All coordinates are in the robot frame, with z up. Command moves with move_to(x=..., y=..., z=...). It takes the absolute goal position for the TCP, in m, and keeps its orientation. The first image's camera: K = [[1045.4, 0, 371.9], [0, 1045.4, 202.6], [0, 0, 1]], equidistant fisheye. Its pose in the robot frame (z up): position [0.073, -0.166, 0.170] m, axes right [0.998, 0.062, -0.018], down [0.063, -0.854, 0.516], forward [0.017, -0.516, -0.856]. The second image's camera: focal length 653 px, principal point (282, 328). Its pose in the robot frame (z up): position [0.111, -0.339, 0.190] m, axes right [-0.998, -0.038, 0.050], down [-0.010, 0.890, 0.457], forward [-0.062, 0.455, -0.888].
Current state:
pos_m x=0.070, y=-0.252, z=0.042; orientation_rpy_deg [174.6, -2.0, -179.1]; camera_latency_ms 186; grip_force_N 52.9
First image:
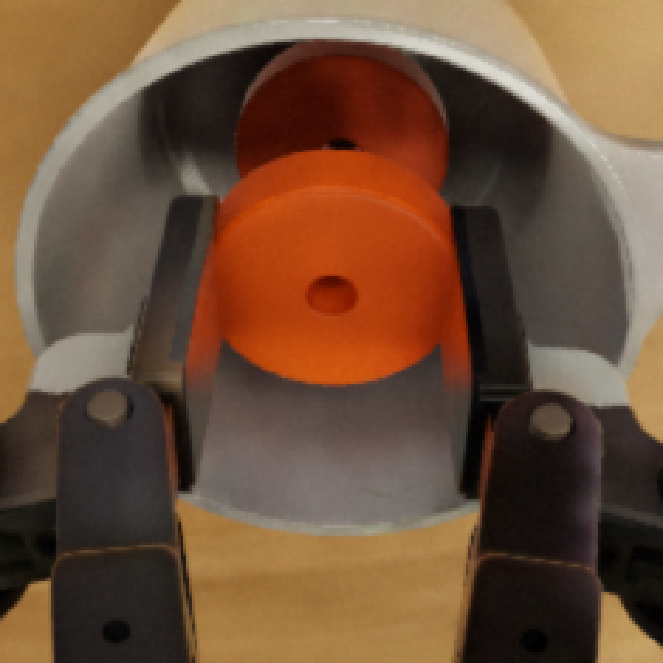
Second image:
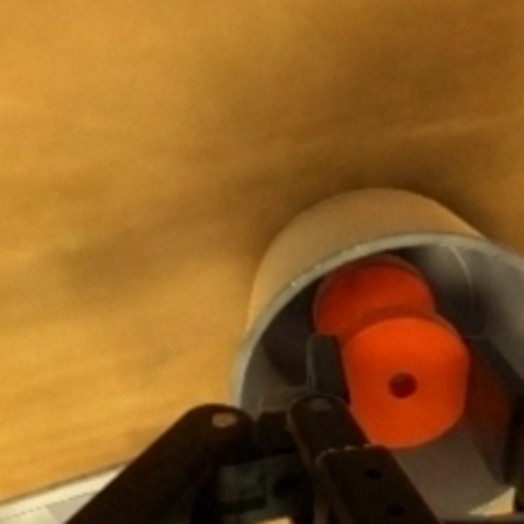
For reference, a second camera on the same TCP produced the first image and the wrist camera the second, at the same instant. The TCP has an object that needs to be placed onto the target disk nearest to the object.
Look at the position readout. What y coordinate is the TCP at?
-0.252
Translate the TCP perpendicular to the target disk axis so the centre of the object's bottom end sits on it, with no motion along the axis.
move_to(x=0.070, y=-0.252, z=0.042)
